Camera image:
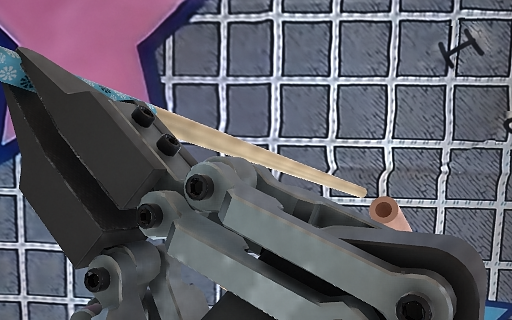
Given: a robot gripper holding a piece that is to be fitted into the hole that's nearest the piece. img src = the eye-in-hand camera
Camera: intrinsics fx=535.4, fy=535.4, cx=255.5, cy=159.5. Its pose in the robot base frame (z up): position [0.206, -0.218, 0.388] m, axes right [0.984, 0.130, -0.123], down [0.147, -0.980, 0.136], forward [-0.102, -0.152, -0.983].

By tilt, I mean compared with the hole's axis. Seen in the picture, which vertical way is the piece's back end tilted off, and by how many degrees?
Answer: Down, 10°

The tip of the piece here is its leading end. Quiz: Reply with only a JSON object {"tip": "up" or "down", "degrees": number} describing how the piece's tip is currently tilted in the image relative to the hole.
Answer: {"tip": "up", "degrees": 10}

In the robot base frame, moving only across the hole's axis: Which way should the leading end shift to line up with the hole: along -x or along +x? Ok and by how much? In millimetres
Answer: 7 mm +x

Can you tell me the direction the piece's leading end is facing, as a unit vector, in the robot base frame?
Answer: [0.55, -0.24, -0.80]

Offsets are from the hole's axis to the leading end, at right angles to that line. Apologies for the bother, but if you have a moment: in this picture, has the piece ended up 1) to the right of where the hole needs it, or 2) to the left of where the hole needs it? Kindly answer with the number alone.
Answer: 2

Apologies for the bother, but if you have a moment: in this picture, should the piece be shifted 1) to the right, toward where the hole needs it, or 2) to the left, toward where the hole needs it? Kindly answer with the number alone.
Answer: 1

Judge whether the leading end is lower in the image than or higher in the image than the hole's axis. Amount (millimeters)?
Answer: 4 mm higher

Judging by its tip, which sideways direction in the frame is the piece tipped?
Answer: Right

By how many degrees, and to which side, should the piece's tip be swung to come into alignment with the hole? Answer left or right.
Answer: 14 degrees, left

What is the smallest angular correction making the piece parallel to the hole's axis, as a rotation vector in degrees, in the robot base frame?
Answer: [-11, 7, -10]

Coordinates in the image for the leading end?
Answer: (362, 192)

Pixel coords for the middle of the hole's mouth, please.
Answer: (383, 209)

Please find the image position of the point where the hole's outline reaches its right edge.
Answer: (392, 208)

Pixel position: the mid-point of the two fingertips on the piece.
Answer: (13, 56)

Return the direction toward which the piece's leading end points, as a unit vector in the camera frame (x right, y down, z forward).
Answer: [0.60, 0.21, 0.77]

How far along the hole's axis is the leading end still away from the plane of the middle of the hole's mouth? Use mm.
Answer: 19 mm

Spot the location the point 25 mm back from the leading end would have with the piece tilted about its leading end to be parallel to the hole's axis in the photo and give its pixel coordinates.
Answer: (351, 175)
